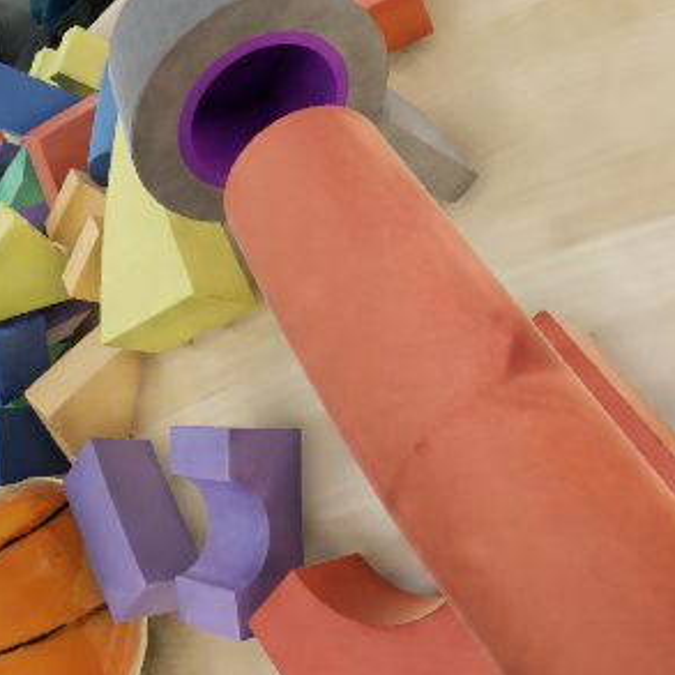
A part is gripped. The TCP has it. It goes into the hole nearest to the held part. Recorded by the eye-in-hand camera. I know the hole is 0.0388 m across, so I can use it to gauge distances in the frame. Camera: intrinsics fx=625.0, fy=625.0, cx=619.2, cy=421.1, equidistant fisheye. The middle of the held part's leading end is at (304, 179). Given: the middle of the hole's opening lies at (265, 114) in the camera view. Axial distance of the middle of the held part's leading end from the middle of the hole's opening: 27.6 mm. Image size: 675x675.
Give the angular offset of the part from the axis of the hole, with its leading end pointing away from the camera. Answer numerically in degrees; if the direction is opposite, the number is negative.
+3
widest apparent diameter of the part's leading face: 175 px
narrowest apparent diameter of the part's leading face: 121 px
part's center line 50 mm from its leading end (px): (410, 344)
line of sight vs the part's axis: 43°
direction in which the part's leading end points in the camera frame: [-0.61, -0.76, 0.21]
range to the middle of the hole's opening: 16.3 cm
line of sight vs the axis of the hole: 39°
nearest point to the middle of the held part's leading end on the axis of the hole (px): (305, 179)
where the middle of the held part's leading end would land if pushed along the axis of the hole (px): (264, 114)
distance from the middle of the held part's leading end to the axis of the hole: 0.4 mm
